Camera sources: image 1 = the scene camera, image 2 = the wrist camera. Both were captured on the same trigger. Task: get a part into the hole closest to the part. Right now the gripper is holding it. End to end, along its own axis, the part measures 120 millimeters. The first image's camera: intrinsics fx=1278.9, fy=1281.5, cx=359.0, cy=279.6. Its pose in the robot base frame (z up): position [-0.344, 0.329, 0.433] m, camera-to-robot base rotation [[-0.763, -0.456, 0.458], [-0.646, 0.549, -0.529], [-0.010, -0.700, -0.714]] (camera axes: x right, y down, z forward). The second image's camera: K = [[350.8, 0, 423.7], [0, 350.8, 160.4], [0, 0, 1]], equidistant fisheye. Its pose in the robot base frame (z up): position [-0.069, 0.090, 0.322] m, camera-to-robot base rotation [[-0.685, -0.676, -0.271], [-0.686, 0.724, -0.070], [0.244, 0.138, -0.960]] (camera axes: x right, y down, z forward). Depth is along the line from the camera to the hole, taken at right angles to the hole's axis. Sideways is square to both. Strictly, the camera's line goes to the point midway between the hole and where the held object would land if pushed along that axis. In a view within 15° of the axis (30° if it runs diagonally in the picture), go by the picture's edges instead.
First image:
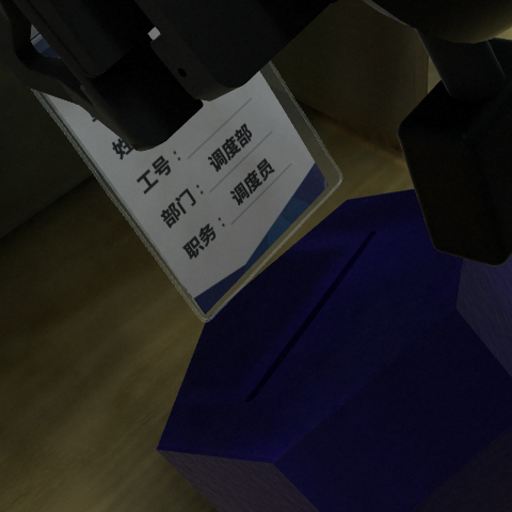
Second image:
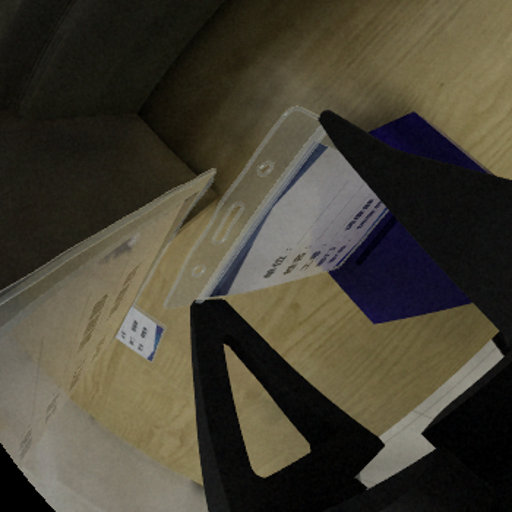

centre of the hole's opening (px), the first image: (314, 313)
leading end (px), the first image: (278, 251)
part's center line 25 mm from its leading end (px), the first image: (238, 190)
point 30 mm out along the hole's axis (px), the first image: (259, 250)
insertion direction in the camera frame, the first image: [0.59, 0.69, 0.42]
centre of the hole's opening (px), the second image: (392, 222)
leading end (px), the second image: (379, 221)
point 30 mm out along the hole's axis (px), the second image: (368, 224)
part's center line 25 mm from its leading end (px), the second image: (360, 221)
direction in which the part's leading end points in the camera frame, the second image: [0.24, 0.15, 0.96]
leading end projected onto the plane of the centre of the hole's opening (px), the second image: (398, 219)
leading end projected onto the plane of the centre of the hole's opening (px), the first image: (324, 304)
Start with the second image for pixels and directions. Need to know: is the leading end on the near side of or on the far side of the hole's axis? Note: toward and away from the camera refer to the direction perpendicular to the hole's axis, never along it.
near side
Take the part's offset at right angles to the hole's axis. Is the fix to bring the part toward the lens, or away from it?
Away from the lens, 4.6 mm.
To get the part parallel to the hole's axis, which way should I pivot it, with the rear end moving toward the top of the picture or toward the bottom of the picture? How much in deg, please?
down, 1 degree
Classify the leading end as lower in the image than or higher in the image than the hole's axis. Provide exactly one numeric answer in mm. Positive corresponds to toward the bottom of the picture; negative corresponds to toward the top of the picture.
-1.0
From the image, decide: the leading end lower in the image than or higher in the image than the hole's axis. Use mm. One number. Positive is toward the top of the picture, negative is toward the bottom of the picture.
+1.0
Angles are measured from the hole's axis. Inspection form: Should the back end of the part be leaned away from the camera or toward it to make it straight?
The back end should be leaned 7° away from the camera.
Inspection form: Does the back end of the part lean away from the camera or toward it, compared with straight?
The back end leans 7° toward the camera.
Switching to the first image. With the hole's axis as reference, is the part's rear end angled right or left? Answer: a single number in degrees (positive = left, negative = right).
-7
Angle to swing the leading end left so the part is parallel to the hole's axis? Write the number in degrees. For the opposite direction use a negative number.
-7
